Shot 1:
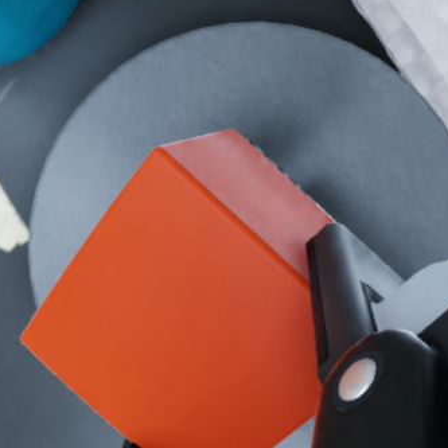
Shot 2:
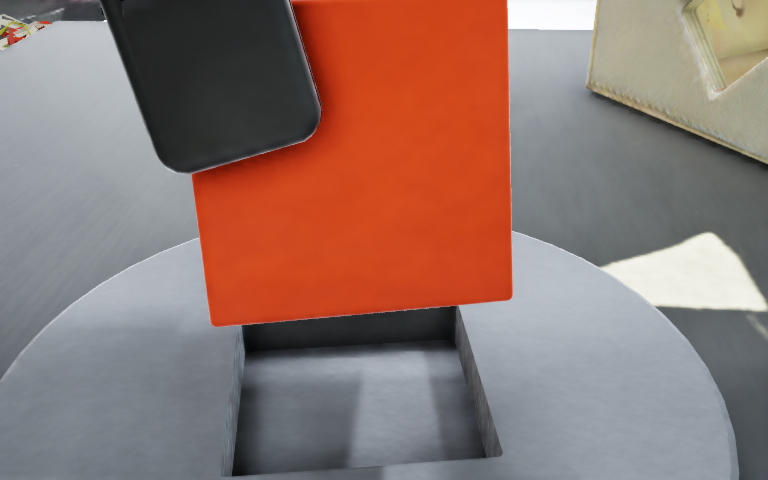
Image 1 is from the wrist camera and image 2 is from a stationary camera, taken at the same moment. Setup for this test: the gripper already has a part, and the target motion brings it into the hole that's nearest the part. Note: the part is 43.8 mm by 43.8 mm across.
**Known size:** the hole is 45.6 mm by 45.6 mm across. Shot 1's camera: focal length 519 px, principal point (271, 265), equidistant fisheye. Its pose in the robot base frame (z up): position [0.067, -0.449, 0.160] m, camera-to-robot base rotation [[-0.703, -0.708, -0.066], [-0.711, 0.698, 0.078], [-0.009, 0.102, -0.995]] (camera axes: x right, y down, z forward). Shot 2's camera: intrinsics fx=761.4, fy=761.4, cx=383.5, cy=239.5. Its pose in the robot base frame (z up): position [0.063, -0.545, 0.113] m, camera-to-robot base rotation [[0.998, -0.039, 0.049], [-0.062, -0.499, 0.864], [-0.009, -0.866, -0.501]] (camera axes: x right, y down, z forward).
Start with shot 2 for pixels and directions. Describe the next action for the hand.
Swing the part's tail end 2.2 degrees to the right and 15.1 degrees toward the viewer, pivoting on its leading end. Shift the part 0.7 mm to the left. Then slide it straight in.

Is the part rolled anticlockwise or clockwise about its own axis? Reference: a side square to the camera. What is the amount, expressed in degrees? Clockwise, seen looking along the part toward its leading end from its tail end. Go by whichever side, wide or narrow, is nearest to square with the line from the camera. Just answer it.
2.1 degrees anticlockwise

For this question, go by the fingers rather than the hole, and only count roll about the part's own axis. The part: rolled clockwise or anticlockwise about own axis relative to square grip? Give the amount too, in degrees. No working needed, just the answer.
1.3 degrees anticlockwise
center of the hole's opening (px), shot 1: (250, 256)
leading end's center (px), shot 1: (242, 263)
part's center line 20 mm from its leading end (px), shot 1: (219, 295)
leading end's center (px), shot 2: (355, 271)
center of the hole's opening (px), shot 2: (355, 373)
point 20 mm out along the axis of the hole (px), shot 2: (351, 283)
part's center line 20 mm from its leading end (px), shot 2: (347, 155)
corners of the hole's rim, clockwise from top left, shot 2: (240, 310), (456, 297), (504, 456), (218, 477)
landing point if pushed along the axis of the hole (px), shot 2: (358, 372)
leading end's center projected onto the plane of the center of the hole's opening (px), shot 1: (247, 255)
